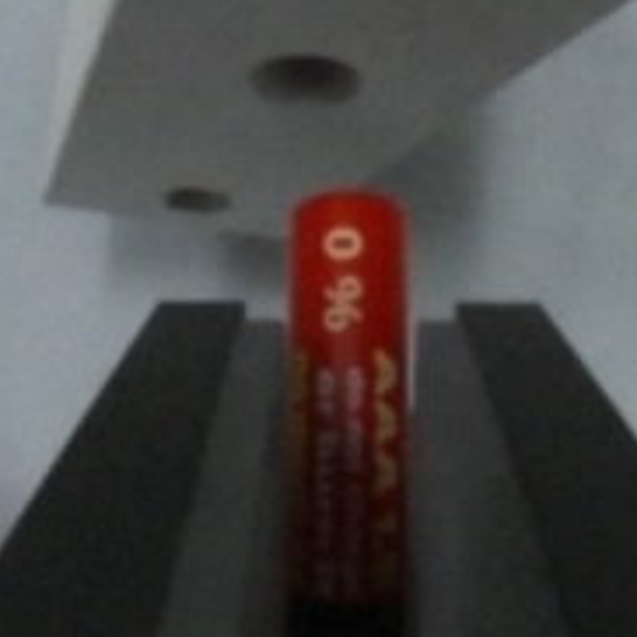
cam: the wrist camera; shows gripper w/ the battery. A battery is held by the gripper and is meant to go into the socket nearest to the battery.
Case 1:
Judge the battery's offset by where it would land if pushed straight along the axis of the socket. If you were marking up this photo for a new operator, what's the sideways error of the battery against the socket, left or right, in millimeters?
Right, 4.2 mm
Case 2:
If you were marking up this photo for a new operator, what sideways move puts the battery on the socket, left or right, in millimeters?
Left, 4.2 mm
